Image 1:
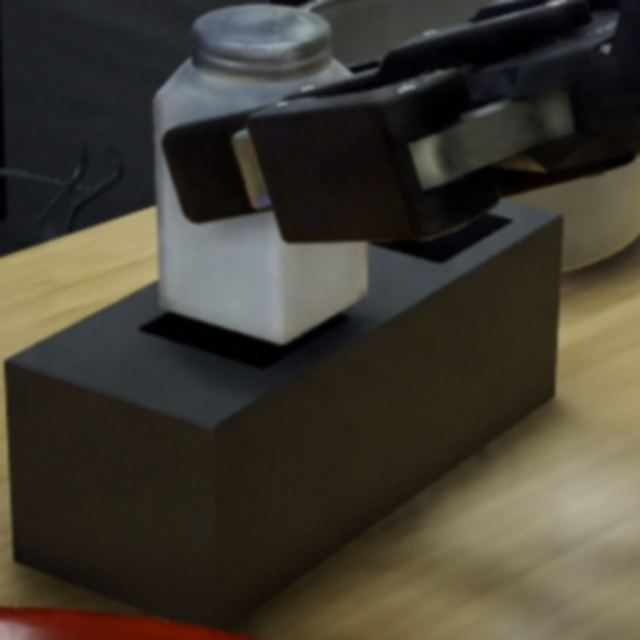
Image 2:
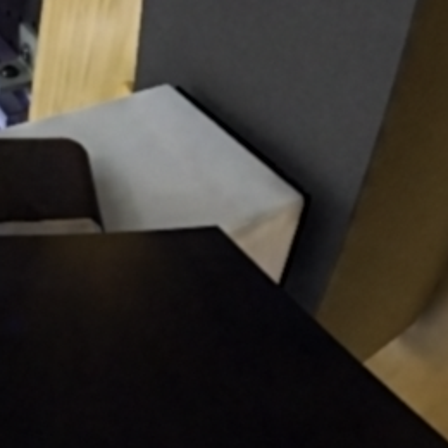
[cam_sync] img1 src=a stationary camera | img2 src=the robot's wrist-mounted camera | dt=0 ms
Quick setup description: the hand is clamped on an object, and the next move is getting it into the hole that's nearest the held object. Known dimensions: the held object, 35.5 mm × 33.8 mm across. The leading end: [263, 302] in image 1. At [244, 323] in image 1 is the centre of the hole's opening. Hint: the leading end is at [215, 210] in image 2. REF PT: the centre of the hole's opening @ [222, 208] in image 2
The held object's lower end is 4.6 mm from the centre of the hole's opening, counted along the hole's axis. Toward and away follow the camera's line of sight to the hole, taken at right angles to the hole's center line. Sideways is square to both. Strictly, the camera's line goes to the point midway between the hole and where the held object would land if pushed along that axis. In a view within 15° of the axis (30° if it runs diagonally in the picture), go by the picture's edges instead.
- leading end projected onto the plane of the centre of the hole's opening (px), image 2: [235, 202]
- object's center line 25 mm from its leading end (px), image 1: [263, 201]
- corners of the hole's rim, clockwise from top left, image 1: [135, 329], [226, 279], [352, 317], [263, 369]
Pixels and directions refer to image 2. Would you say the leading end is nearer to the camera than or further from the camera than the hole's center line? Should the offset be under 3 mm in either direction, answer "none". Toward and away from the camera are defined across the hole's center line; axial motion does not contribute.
nearer
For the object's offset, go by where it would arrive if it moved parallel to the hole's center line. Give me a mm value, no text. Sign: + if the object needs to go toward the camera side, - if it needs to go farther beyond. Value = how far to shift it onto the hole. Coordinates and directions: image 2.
-4.6
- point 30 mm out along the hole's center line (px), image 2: [78, 267]
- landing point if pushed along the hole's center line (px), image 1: [264, 320]
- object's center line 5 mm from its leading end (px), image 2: [192, 220]
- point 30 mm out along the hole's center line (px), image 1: [244, 202]
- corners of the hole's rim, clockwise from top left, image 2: [175, 83], [313, 194], [268, 330], [157, 217]
